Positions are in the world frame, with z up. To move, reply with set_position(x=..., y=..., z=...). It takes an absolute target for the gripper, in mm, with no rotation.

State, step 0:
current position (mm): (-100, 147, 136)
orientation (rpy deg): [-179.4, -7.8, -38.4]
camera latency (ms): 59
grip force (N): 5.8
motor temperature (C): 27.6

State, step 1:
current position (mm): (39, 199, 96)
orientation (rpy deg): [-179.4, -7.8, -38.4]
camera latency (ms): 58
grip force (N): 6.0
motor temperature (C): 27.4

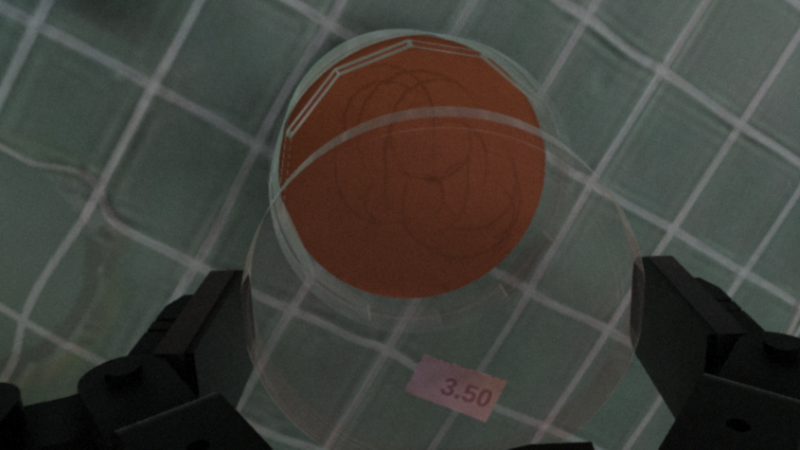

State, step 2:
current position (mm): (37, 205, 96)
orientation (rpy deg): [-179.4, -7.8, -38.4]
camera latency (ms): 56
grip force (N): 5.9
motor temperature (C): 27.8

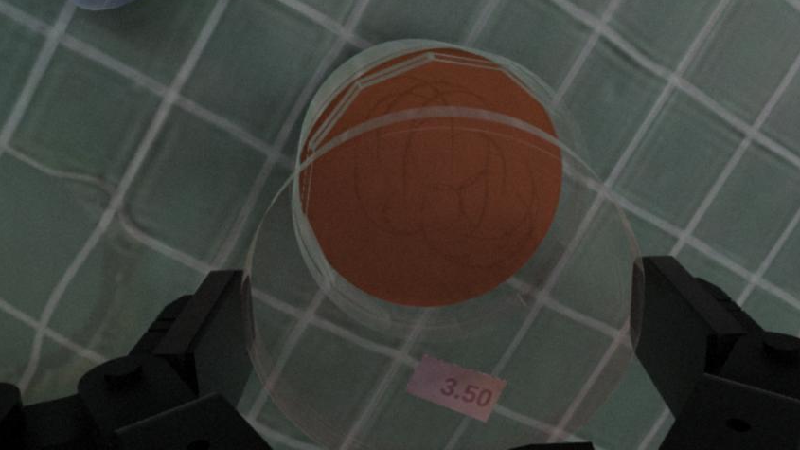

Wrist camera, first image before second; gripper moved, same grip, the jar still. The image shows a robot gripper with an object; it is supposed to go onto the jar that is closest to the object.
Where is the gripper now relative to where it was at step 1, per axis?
(-2, 6, 0)
